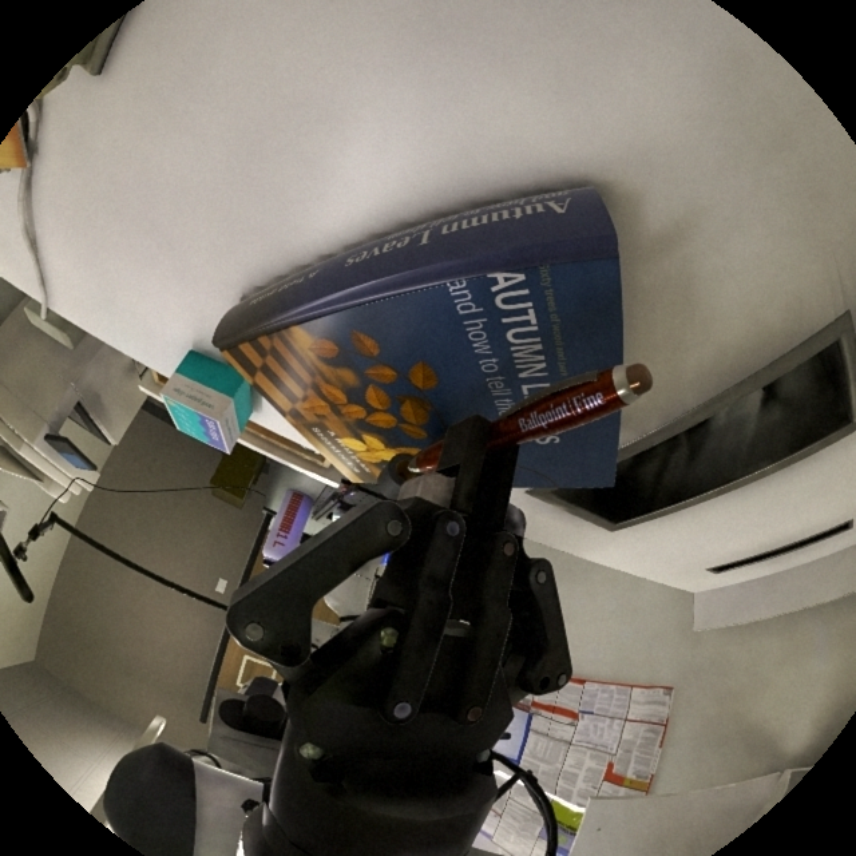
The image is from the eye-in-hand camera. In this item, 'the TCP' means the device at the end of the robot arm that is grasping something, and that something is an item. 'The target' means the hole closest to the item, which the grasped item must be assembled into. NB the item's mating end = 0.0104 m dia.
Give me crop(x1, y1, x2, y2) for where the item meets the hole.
crop(340, 390, 480, 530)
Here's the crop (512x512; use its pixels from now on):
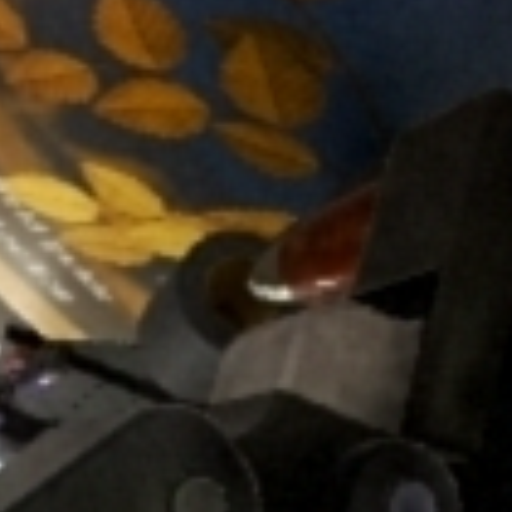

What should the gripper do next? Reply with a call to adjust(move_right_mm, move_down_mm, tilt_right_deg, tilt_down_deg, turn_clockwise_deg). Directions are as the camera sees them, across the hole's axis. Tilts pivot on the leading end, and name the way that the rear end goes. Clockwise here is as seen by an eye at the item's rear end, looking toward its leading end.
adjust(1.0, -2.4, -7, -10, 0)
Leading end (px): (259, 282)
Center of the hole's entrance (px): (243, 292)
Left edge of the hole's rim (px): (207, 287)
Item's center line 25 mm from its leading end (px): (342, 251)
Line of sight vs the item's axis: 28 degrees
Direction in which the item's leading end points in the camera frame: [-0.48, 0.26, 0.84]
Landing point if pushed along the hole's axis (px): (237, 306)
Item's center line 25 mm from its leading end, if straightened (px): (323, 216)
